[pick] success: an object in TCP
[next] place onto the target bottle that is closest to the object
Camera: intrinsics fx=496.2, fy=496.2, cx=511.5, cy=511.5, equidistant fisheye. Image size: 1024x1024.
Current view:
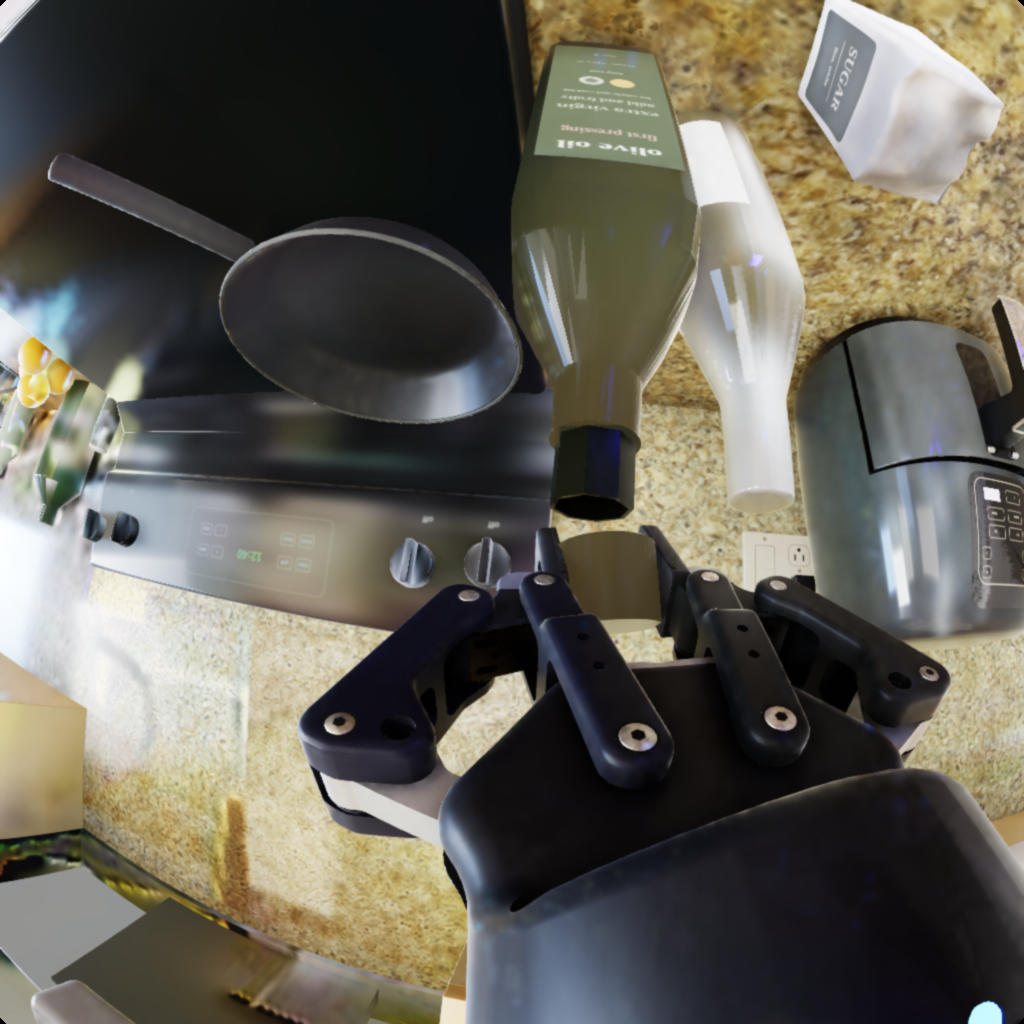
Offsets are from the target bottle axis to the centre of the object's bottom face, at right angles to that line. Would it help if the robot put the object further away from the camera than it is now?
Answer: No
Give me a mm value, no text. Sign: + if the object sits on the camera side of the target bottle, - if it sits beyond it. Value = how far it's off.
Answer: -5
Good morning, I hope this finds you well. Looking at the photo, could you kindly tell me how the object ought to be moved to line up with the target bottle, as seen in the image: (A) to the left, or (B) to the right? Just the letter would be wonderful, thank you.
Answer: A
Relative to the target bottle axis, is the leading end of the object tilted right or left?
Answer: Left
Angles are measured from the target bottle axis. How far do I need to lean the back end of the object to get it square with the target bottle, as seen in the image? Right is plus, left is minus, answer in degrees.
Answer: -8°
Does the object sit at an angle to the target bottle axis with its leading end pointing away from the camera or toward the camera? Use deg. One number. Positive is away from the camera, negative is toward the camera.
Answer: 3
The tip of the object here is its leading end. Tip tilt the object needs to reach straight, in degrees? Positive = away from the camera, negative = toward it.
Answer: -3°
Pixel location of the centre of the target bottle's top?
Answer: (590, 508)
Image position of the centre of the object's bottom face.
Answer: (604, 547)
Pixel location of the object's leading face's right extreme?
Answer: (654, 544)
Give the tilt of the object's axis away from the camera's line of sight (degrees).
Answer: 73°
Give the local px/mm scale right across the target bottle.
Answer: 3.2
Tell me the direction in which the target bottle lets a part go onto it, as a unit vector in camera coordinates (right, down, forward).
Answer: [0.12, -0.94, 0.31]
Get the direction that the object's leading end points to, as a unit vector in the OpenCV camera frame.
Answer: [-0.01, -0.93, 0.37]
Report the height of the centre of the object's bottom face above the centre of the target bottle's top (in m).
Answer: 0.011 m
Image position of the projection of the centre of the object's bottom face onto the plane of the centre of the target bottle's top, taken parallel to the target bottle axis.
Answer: (606, 514)
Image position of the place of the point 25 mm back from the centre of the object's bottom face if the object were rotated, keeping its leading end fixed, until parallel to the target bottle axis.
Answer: (598, 626)
